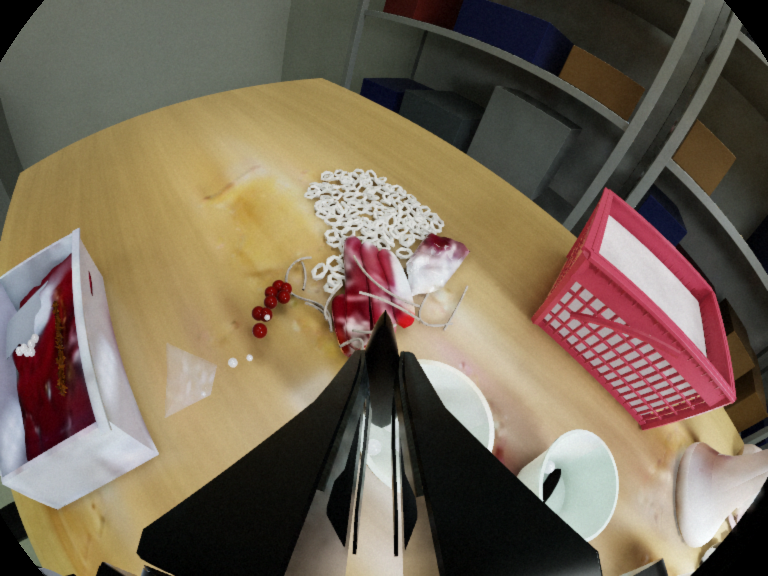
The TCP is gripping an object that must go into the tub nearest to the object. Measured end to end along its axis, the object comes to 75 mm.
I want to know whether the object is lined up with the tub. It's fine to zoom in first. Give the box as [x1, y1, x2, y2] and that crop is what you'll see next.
[160, 166, 570, 576]
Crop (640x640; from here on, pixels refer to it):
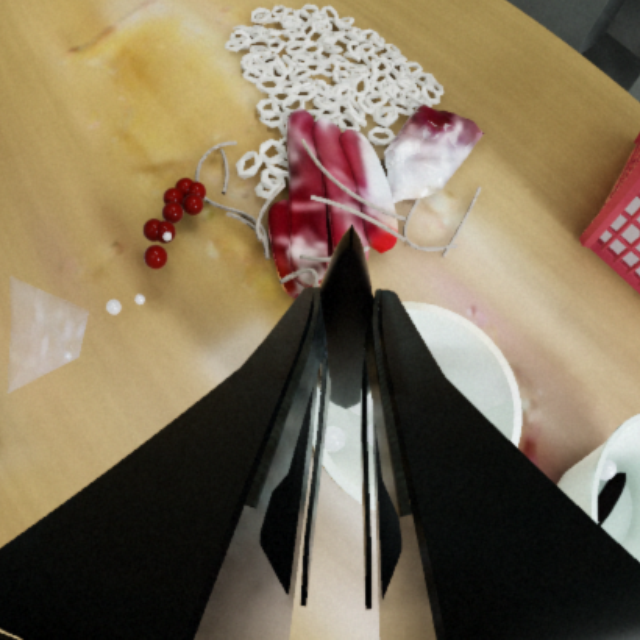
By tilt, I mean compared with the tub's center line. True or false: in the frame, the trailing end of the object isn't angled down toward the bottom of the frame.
True
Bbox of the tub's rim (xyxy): [315, 309, 513, 509]
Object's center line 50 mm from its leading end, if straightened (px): (399, 346)
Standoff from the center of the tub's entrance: 2.8 mm
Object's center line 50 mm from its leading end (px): (345, 313)
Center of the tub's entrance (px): (422, 405)
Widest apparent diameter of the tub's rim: 205 px
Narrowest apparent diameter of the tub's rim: 192 px
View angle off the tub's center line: 24.9 deg
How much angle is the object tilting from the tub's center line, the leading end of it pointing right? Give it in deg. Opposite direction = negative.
12.8
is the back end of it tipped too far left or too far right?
left
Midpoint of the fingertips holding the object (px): (344, 314)
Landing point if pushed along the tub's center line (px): (343, 402)
